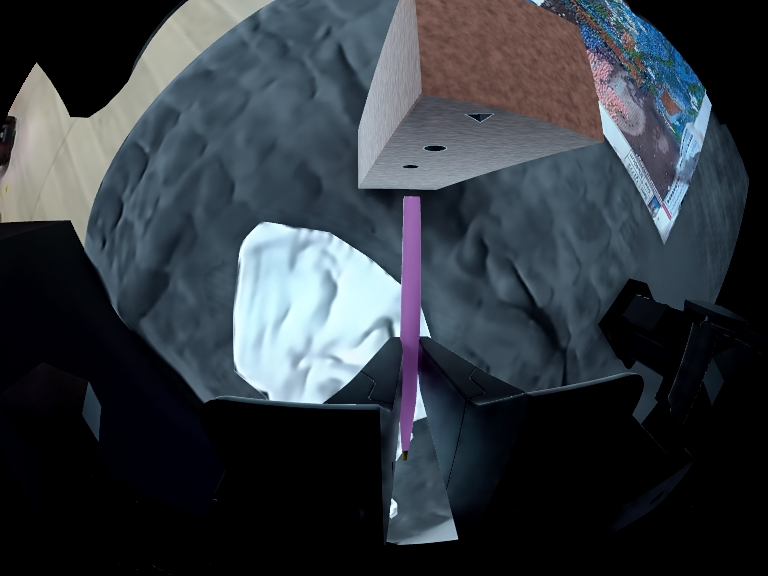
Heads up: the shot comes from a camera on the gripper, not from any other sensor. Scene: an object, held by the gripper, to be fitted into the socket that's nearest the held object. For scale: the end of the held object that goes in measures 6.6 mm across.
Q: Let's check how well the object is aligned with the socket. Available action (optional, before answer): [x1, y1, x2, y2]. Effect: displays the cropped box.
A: [310, 130, 480, 300]
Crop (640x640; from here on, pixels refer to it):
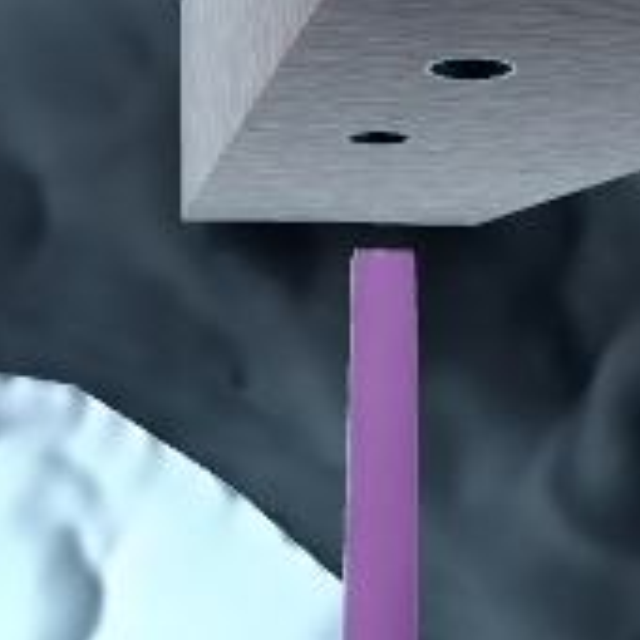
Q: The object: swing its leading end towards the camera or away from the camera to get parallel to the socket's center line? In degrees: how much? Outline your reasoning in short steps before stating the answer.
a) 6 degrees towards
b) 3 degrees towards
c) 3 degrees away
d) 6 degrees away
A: Leading end at (383,250)
30 mm back along its center line: (380,587)
If it were straight, that would be at (384,596)
The difference has a component of 7.4 px away from the camera
At about 2.38 px/mm, that's 7.4 / 2.38 = 3.1 mm
Its back end leans asin(3.1 / 30) = 6° that way, so its leading end points towards the camera
Final answer: d
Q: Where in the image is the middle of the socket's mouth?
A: (470,69)
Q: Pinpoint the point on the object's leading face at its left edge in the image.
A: (351,250)
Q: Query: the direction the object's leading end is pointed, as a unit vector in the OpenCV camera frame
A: [-0.01, -0.95, -0.31]
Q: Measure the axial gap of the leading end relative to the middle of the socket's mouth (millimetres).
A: 16.5
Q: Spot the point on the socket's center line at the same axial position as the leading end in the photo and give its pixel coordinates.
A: (475,252)
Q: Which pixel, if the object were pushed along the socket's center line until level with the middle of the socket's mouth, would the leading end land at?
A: (379,65)
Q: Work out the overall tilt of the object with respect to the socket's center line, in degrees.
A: 6
